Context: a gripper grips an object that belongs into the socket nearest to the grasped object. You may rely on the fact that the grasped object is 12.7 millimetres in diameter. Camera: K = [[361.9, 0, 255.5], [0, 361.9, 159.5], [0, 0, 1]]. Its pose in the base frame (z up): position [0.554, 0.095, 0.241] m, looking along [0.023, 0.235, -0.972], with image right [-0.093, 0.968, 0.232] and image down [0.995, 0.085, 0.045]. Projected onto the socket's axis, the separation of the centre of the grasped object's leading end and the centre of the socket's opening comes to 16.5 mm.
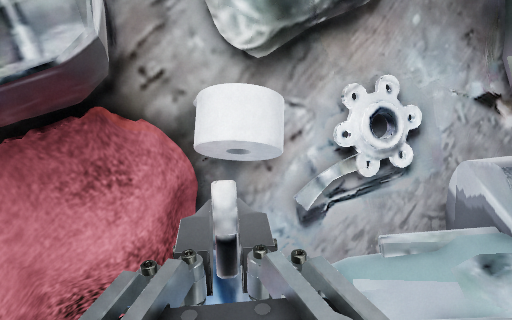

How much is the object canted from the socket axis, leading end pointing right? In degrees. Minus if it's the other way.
-6

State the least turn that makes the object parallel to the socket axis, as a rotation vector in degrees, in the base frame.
[2, -7, -7]

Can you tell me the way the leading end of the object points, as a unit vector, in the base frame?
[-0.99, -0.12, -0.12]

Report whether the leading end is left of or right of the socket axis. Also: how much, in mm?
7 mm left

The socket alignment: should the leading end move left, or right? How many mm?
7 mm right

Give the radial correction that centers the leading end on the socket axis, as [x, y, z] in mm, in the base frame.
[0.6, 7.7, -2.4]

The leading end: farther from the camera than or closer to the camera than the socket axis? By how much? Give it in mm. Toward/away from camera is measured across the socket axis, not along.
Can't tell exactly from this view: probably between 10 mm closer and 1 mm farther. I'd look again from closer, or from another side.

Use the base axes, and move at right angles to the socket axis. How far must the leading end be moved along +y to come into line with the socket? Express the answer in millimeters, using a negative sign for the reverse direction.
8

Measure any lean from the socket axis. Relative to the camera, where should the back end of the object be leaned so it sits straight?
Toward the camera

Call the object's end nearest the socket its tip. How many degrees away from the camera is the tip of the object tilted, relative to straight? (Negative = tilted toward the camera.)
-8°

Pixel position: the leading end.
[223, 180]

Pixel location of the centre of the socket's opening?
[238, 151]

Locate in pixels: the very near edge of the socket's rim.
[239, 148]

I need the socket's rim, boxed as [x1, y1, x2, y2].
[226, 148, 251, 154]

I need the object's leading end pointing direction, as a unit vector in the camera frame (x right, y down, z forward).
[-0.05, -1.00, 0.07]

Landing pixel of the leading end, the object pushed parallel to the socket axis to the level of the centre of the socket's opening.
[225, 149]

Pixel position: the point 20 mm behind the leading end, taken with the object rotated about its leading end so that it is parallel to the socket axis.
[221, 219]
